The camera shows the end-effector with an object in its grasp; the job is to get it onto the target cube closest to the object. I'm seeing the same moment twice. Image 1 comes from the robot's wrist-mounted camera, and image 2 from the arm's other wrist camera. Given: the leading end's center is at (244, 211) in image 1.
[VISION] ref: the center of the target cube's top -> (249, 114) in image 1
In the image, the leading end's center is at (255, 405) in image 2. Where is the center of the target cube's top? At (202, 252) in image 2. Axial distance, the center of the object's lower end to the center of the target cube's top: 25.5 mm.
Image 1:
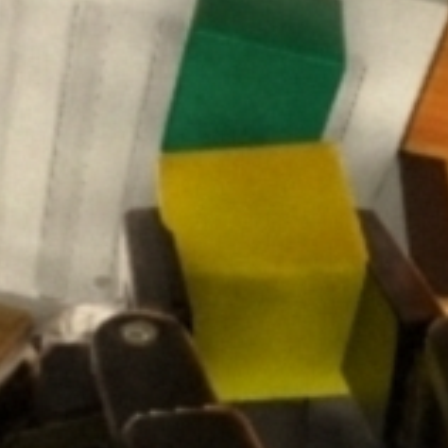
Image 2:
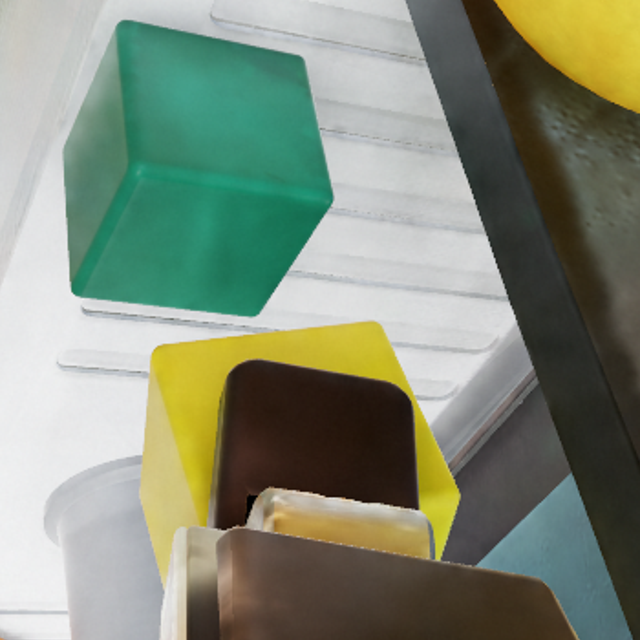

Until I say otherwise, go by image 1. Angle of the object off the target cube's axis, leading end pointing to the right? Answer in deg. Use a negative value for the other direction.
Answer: -10
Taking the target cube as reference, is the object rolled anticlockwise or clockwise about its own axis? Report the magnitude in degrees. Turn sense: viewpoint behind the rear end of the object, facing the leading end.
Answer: anticlockwise, 14 degrees
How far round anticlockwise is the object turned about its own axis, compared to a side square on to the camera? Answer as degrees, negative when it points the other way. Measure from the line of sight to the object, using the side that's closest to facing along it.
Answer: -9
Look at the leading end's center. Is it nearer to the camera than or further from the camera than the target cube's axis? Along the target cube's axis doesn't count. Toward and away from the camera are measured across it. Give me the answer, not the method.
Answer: further
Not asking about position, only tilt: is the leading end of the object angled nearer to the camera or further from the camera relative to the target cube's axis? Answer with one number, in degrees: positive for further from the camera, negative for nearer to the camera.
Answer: -5
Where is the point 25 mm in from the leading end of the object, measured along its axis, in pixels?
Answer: (263, 320)
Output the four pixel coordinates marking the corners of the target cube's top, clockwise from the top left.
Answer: (190, 28), (350, 65), (303, 192), (157, 158)
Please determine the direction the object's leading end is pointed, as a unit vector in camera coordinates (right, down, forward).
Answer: [0.00, -0.66, 0.75]
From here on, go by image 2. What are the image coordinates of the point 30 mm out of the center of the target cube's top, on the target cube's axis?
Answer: (231, 439)
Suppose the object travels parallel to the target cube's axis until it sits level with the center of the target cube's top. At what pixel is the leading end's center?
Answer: (229, 250)
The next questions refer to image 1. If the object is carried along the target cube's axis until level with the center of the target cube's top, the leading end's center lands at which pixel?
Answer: (251, 130)
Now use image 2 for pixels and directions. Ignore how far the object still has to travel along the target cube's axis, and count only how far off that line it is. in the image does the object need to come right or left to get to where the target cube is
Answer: left
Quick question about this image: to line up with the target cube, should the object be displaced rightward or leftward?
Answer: It should be displaced leftward.
